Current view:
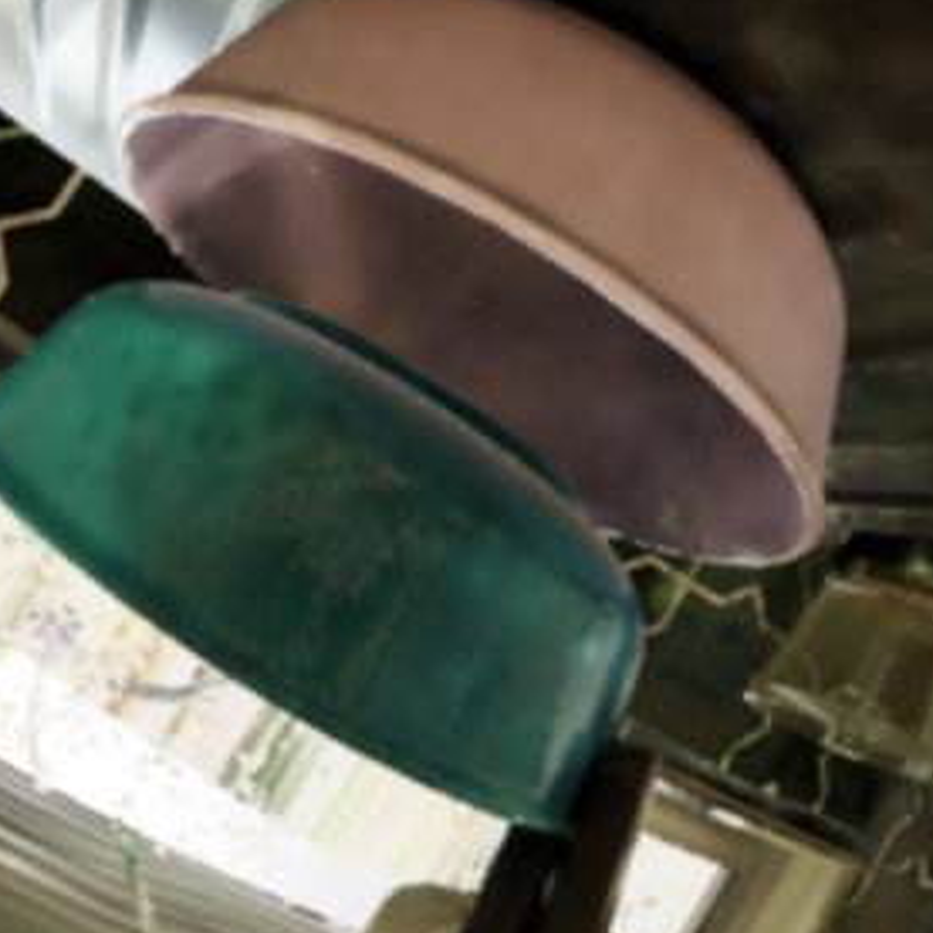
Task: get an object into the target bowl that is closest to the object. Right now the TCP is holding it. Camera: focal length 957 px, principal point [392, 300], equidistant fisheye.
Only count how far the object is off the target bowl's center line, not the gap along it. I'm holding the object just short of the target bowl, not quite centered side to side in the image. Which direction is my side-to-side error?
Leftward.
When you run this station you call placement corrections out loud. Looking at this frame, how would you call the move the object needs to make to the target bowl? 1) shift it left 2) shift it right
2
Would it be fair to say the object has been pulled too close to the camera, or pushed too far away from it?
pushed
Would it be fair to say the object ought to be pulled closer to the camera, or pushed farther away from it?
pulled
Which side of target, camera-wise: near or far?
Far.
